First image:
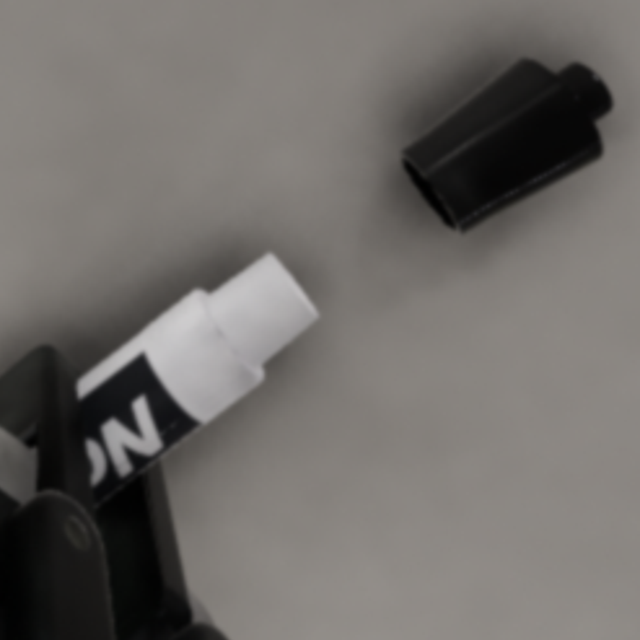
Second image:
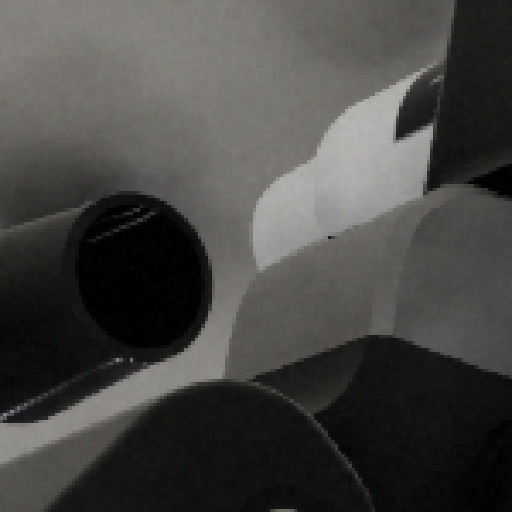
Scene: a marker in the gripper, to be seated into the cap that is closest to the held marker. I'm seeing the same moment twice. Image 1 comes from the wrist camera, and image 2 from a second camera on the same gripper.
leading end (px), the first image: [294, 284]
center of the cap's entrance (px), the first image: [428, 193]
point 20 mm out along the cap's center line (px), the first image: [318, 267]
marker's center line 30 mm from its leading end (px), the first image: [140, 401]
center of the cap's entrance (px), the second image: [141, 275]
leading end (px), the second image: [314, 243]
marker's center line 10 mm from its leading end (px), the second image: [385, 211]
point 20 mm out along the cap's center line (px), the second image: [274, 221]
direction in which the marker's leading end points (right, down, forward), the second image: [-0.65, 0.31, 0.70]
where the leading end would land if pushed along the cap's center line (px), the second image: [148, 307]
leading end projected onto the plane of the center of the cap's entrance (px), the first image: [431, 193]
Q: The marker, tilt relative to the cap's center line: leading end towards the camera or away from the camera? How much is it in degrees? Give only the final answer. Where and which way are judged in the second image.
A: away, 3.4 degrees
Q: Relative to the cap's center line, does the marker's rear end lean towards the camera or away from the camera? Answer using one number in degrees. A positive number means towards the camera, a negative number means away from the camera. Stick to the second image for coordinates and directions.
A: +3.4
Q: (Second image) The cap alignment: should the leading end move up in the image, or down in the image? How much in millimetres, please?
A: up, 2.9 mm
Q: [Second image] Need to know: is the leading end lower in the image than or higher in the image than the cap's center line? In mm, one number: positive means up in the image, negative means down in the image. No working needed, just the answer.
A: -2.9
